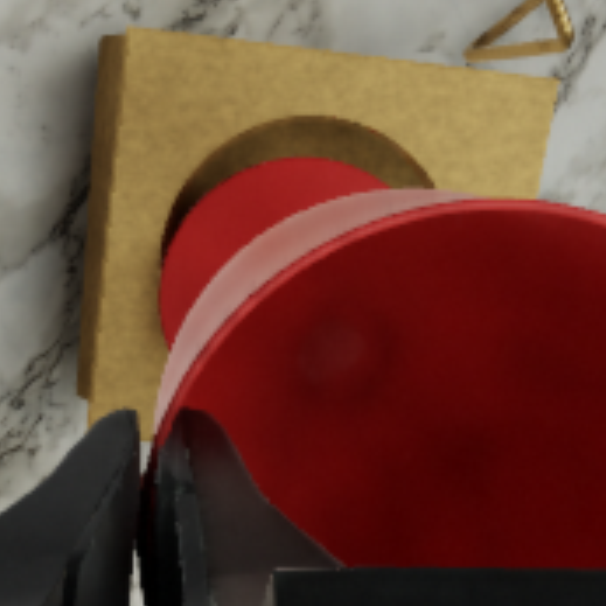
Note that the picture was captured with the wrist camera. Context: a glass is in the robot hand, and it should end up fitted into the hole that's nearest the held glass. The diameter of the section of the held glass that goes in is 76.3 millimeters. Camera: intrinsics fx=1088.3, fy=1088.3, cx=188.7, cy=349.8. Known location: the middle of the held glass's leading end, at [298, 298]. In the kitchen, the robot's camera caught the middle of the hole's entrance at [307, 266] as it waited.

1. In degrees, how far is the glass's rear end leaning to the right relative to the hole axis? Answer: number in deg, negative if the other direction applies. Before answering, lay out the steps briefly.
Leading end at [298, 298]
50 mm back along its center line: [328, 338]
If it were straight, that would be at [327, 338]
The difference has a component of 1.3 px to the right
At about 4.38 px/mm, that's 1.3 / 4.38 = 0.3 mm
Its rear end leans asin(0.3 / 50) = 0° that way
=> 0

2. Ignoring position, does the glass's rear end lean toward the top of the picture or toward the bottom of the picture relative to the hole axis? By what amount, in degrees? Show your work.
Leading end at [298, 298]
50 mm back along its center line: [328, 338]
If it were straight, that would be at [327, 338]
The difference has a component of 0.2 px toward the bottom of the picture
At about 4.29 px/mm, that's 0.2 / 4.29 = 0.0 mm
Its rear end leans asin(0.0 / 50) = 0° that way
=> 0 deg

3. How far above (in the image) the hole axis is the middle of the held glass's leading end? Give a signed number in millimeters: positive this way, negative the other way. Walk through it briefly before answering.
Leading end at [298, 298], hole at [307, 266]
Gap along the axis ≈ 3.3 mm
Pushed straight in, it lands at [297, 296]
Its miss has a component of 30.0 px toward the bottom of the picture
Scale that way ≈ 3.6 px/mm
Offset = 30.0 / 3.6 = 8.3 mm
=> -8.3
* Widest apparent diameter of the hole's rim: 298 px
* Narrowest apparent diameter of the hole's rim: 288 px
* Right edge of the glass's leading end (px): [437, 297]
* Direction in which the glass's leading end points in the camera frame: [-0.04, -0.23, 0.97]
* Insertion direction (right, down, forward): [-0.03, -0.23, 0.97]
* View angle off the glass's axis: 13 deg
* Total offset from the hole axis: 8.7 mm
